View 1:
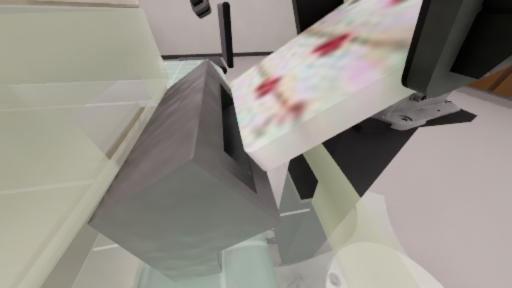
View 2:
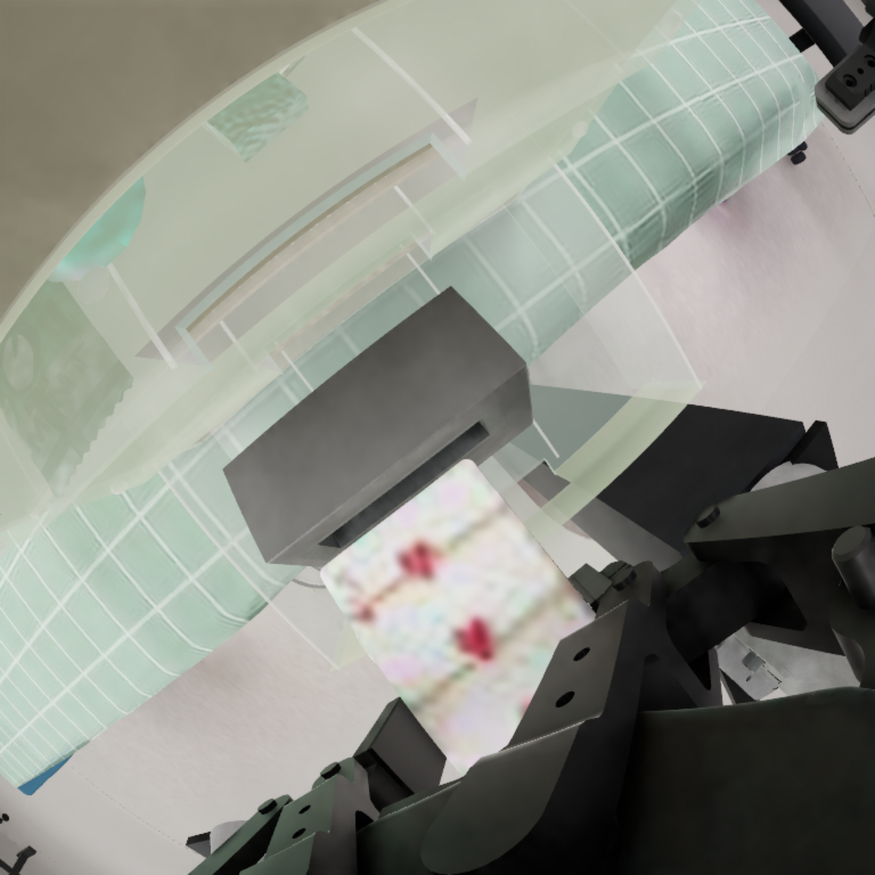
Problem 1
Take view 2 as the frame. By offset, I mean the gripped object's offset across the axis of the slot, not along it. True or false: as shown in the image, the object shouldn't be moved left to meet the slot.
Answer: True
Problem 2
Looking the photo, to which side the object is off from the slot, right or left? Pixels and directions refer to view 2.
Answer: Left
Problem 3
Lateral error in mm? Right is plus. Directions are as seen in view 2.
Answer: -8 mm
